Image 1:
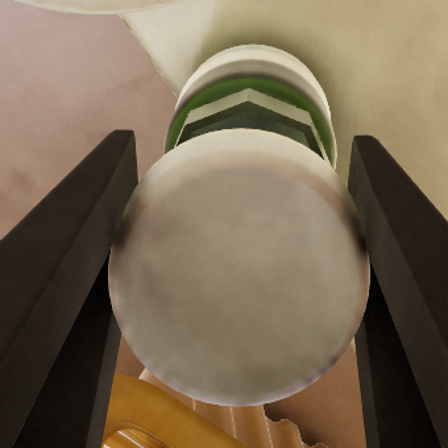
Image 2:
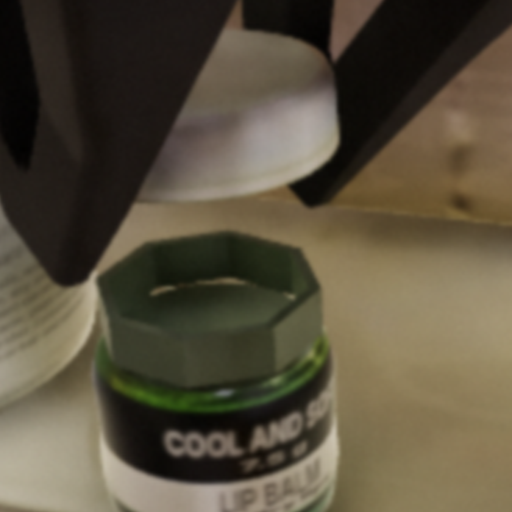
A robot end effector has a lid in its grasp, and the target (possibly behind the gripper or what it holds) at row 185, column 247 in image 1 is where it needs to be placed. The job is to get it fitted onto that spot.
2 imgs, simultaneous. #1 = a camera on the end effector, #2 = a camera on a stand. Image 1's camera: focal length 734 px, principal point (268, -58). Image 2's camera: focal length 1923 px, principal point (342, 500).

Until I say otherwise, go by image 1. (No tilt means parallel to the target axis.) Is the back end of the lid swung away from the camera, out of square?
No

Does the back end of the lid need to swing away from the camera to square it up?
Yes
